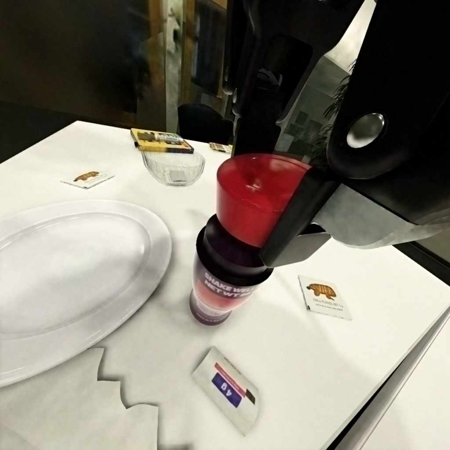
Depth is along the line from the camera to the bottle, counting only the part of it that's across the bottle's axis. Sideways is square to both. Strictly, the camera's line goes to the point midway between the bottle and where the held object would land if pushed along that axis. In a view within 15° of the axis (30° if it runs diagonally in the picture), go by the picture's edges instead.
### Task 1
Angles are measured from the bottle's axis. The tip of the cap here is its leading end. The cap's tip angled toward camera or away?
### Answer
away
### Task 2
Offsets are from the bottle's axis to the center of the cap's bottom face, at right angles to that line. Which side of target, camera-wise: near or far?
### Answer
Far.
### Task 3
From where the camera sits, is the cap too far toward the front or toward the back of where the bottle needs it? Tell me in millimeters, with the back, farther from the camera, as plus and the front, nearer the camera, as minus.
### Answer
+7.8 mm
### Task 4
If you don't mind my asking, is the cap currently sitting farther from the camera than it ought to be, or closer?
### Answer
farther
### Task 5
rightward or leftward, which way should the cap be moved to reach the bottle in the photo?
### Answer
leftward
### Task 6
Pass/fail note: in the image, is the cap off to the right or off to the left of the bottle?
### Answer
Off to the right
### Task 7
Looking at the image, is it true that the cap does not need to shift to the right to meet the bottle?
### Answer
Yes
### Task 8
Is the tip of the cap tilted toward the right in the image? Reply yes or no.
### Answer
yes
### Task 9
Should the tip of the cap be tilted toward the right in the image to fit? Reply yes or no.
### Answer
no
